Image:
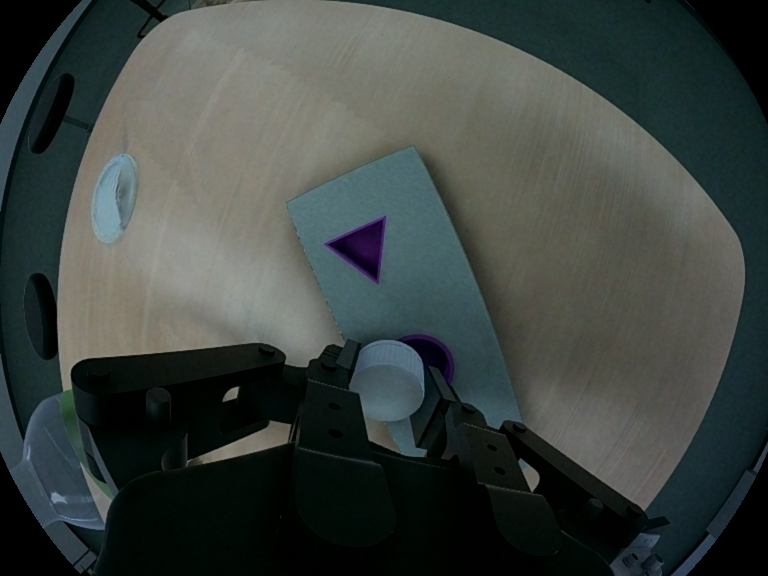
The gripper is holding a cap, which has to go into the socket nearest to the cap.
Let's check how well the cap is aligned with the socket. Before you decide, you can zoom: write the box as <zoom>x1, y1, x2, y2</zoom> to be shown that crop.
<zoom>280, 220, 500, 440</zoom>
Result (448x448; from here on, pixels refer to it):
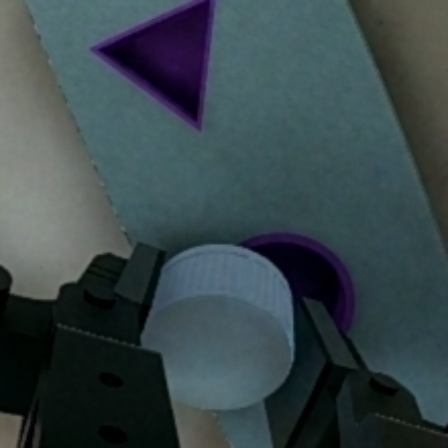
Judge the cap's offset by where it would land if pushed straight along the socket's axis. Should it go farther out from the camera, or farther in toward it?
Farther out from the camera, 5.5 mm.
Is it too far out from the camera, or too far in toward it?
Too far in toward the camera, 5.5 mm.
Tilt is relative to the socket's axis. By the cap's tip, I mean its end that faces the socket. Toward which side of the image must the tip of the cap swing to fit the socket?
Left
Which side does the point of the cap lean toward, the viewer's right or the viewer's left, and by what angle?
The viewer's right, 3°
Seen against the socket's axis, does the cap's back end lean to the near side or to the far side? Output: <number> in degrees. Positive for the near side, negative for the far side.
-14
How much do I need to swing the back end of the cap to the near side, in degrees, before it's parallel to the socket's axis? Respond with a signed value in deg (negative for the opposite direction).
14
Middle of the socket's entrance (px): (278, 307)
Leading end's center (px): (220, 305)
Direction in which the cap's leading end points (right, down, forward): [0.08, -0.32, 0.94]
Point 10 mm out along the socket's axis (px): (280, 324)
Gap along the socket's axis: 10.5 mm
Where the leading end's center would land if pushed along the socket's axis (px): (222, 288)
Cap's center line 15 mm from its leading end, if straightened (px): (218, 332)
